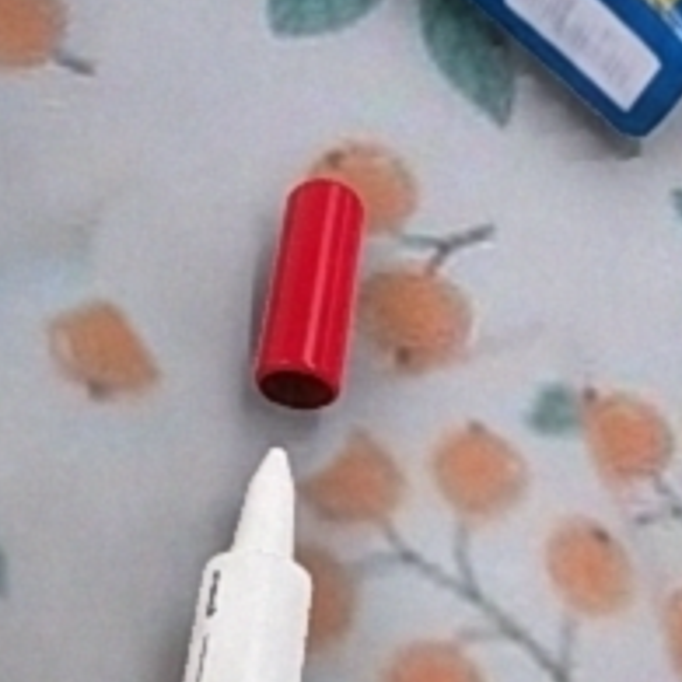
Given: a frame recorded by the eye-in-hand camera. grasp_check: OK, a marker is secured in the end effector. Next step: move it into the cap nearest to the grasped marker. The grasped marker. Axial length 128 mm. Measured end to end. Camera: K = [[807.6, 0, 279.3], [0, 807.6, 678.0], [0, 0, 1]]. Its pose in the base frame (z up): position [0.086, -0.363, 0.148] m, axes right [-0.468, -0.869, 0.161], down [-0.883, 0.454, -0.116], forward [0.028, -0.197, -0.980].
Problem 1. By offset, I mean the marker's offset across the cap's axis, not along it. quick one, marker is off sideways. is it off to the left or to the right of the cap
to the left
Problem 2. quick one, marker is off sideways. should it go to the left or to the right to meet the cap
to the right
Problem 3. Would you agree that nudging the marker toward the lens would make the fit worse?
Yes
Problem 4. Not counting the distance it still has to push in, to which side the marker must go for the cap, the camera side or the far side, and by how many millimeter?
To the far side, 2.3 mm.
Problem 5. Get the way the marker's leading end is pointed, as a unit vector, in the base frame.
[0.76, -0.60, -0.27]
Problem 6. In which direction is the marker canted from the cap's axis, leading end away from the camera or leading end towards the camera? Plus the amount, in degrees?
Away, 15°
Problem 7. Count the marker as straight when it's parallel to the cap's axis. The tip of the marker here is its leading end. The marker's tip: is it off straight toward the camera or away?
Away, by 15°.
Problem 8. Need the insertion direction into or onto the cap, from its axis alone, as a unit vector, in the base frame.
[0.80, -0.60, 0.00]
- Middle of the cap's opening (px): x=296, y=390
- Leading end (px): x=277, y=452
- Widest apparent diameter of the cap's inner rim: 75 px
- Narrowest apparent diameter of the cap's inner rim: 37 px
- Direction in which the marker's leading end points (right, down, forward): [0.12, -0.91, 0.40]
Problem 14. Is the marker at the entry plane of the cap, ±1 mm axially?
No
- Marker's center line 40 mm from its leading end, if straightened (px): x=242, y=672
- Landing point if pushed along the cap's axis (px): x=288, y=382
